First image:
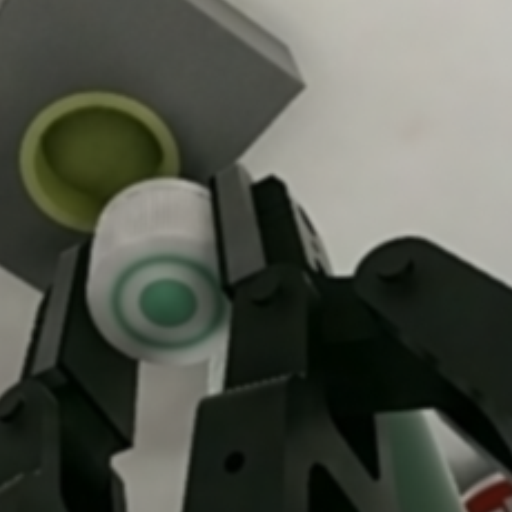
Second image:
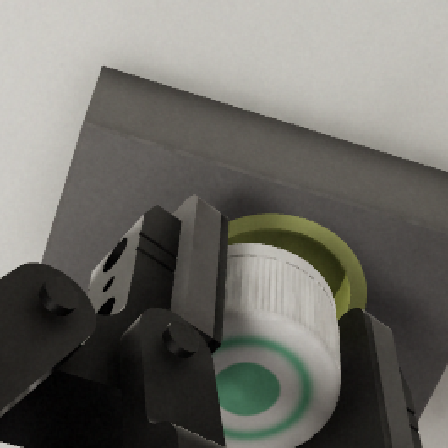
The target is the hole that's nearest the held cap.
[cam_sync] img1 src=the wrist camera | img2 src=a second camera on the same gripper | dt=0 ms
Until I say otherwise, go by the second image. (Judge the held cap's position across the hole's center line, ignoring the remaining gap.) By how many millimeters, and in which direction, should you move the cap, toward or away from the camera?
16 mm away from the camera
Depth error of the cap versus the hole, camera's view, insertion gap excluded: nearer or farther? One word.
nearer
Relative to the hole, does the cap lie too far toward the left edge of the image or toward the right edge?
It lies too far toward the left edge.
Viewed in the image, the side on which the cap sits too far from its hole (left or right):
Left
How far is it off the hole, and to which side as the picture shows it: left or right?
4 mm to the left
